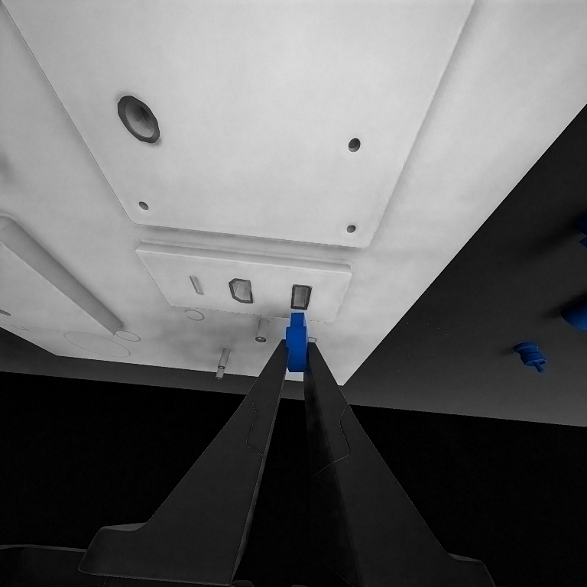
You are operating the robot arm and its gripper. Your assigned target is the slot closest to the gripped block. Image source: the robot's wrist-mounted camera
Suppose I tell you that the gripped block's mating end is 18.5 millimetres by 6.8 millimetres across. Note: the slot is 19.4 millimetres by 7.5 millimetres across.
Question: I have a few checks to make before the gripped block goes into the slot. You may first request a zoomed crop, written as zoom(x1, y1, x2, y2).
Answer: zoom(240, 270, 370, 400)
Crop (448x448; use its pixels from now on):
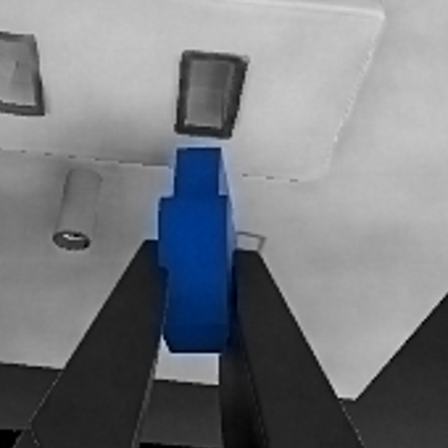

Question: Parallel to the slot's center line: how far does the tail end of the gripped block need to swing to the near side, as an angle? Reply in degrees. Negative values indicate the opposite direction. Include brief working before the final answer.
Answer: If it were straight, the gripped block would be seen about 58° from end-on
It's seen about 56° from end-on
Its tail end leans 58 - 56 = 2° to the near side, so its leading end points to the far side
So: -2

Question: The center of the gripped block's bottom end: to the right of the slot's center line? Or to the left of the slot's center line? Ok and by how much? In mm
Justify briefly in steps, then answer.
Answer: Leading end at (206, 181), slot at (209, 97)
Gap along the axis ≈ 18.0 mm
Pushed straight in, it lands at (212, 96)
Its miss has a component of 3.2 px right
Scale that way ≈ 5.57 px/mm
Offset = 3.2 / 5.57 = 0.6 mm
So: 0.6 mm right

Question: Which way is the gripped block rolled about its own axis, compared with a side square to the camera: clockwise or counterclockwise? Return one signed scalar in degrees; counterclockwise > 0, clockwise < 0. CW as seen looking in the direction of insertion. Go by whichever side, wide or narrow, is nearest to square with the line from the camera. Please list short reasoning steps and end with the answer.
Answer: Across its leading end, its midline runs from (185, 182) to (227, 181)
Square to the camera, that would run from (185, 180) to (227, 183)
So it's rolled about 9° counterclockwise
So: 9

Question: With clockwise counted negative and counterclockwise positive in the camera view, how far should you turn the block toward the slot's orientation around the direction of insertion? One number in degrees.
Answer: -13°

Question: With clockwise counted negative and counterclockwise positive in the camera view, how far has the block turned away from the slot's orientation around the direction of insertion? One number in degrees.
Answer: +13°

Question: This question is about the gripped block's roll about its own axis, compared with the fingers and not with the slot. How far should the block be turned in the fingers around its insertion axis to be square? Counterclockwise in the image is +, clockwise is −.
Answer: -15°
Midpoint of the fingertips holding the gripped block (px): (205, 256)
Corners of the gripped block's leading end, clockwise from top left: (176, 148), (220, 146), (233, 211), (193, 212)
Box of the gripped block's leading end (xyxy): [176, 146, 233, 212]
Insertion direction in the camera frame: [0.08, -0.76, 0.65]
